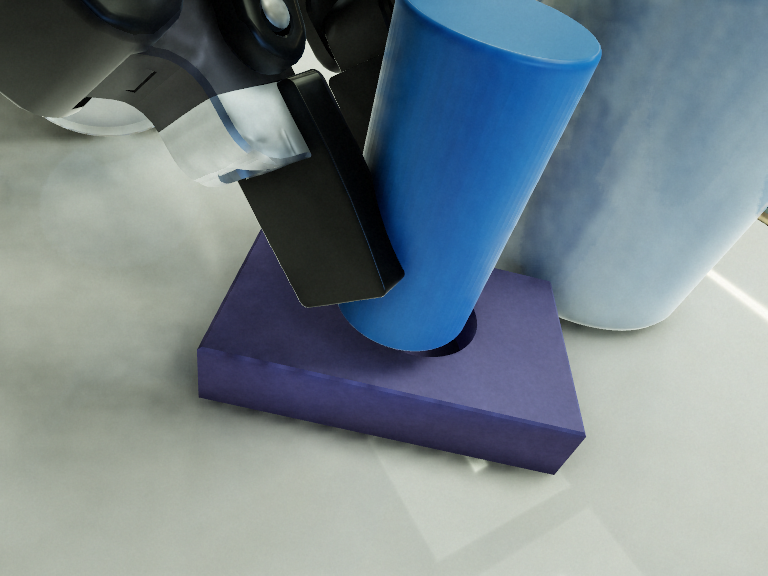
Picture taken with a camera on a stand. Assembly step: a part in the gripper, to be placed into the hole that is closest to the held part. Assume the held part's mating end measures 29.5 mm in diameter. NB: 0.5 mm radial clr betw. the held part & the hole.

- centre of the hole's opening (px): [416, 308]
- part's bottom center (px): [401, 298]
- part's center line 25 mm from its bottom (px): [433, 208]
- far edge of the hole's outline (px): [427, 271]
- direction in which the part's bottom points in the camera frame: [-0.21, 0.69, 0.70]
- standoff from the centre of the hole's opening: 7.9 mm
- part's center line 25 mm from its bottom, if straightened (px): [432, 202]
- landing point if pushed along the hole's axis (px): [393, 323]

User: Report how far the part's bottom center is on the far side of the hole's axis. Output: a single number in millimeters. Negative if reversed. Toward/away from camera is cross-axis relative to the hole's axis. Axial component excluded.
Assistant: -7.7

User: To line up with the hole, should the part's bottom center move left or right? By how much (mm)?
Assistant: 3.9 mm right

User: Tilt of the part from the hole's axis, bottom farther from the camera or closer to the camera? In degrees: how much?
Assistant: 4.2° farther

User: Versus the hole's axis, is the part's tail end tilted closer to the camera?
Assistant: yes

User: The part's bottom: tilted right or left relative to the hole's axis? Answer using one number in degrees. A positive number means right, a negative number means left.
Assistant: -1.3

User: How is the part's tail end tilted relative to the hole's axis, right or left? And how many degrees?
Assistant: 1.3° right
